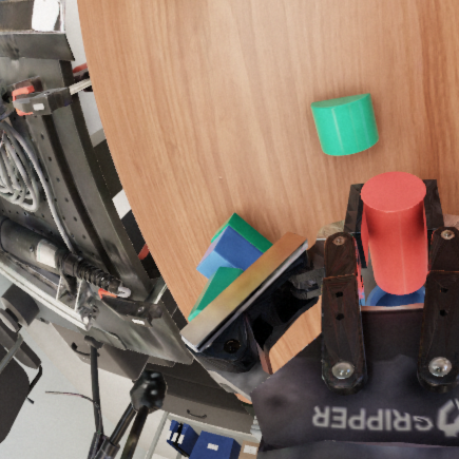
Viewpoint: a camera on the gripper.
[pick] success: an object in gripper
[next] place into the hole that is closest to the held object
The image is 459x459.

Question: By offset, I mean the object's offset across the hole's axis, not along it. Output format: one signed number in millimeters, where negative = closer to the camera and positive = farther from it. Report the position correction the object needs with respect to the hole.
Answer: -16.9
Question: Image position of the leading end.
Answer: [401, 274]
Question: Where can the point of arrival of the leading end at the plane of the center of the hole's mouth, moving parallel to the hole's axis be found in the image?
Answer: [401, 276]
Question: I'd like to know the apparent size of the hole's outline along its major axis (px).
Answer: 57 px
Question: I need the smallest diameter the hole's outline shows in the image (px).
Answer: 49 px
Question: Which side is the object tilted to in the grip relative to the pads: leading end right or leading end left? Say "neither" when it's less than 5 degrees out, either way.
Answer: neither
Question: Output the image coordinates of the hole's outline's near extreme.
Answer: [405, 329]
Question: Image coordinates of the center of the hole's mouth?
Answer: [398, 304]
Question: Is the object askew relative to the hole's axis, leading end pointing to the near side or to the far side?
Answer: near side
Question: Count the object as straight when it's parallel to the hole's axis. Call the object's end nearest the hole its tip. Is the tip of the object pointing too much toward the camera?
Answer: Yes
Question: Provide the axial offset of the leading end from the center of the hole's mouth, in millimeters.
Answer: 2.5 mm
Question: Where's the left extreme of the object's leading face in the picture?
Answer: [374, 279]
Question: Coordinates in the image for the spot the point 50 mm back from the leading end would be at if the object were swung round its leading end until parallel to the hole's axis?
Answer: [385, 217]
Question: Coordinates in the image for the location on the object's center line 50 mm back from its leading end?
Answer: [394, 207]
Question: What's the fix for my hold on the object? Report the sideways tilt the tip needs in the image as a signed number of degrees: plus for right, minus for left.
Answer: 6°
